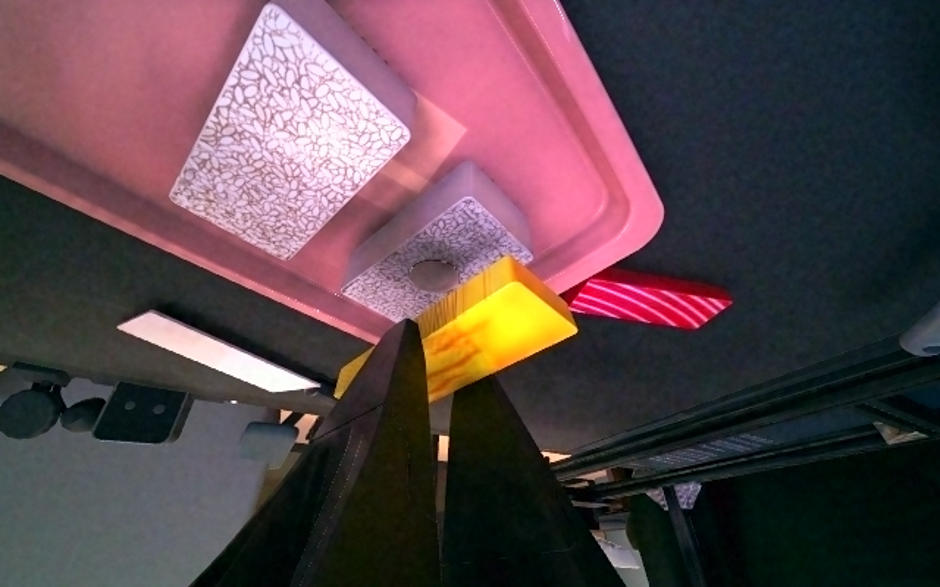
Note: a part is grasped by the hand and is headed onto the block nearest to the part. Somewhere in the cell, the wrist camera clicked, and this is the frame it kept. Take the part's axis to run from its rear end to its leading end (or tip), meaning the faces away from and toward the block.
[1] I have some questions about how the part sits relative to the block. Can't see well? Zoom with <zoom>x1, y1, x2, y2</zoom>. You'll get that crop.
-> <zoom>270, 20, 670, 420</zoom>
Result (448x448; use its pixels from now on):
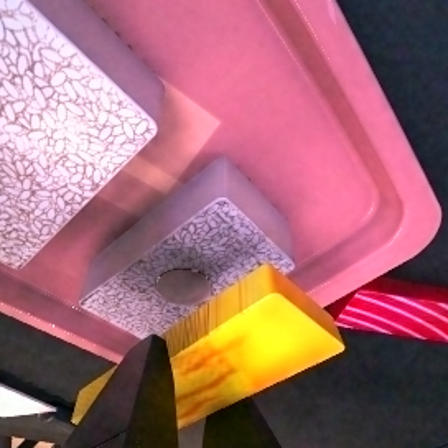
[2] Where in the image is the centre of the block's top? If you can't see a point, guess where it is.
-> (181, 288)
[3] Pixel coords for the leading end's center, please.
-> (191, 358)
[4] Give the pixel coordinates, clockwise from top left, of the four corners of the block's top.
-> (73, 305), (223, 194), (301, 269), (155, 348)
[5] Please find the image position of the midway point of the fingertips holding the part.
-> (196, 367)
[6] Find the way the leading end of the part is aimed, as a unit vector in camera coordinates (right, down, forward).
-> [0.00, -0.73, 0.68]
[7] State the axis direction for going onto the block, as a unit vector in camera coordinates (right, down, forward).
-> [0.00, -0.79, 0.62]
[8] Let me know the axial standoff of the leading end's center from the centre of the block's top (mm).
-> 30
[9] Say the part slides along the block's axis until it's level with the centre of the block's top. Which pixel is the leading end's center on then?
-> (195, 278)
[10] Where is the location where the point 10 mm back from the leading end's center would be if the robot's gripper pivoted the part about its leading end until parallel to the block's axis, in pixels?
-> (189, 391)
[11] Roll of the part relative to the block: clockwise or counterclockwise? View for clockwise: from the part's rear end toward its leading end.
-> counterclockwise
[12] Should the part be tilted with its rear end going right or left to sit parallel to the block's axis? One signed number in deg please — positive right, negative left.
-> 0.7
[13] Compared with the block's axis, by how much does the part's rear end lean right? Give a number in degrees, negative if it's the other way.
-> -0.7
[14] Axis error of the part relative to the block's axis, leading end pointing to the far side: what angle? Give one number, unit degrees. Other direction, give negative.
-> 4.6
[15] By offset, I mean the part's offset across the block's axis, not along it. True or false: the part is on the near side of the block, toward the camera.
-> True
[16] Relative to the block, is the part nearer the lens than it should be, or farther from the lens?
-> Nearer
